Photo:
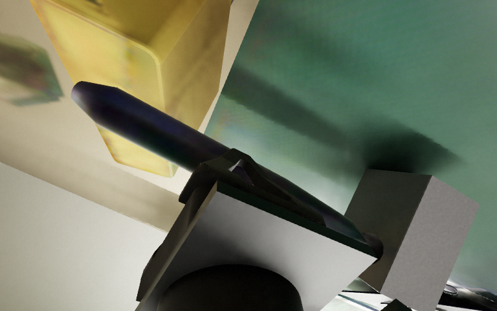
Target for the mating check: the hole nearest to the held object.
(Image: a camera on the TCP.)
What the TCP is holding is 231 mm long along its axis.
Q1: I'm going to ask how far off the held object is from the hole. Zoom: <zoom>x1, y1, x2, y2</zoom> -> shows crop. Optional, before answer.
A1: <zoom>320, 200, 420, 300</zoom>
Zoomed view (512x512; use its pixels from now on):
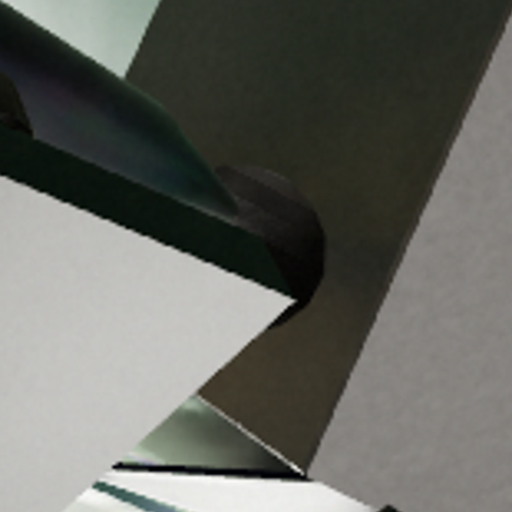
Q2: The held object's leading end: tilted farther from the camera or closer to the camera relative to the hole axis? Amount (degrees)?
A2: 1° closer
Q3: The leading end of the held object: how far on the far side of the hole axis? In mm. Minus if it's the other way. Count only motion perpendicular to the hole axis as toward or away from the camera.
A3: -2.3
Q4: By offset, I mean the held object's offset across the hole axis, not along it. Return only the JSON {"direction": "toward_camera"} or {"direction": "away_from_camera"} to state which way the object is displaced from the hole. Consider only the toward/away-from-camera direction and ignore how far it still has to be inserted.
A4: {"direction": "toward_camera"}
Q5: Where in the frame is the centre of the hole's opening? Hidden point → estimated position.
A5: [235, 245]
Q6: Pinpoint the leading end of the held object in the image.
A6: [222, 207]
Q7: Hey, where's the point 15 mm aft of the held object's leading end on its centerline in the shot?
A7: [144, 166]
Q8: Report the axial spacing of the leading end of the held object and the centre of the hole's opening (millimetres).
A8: 6.6
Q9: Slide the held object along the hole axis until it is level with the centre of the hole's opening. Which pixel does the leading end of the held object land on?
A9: [255, 224]
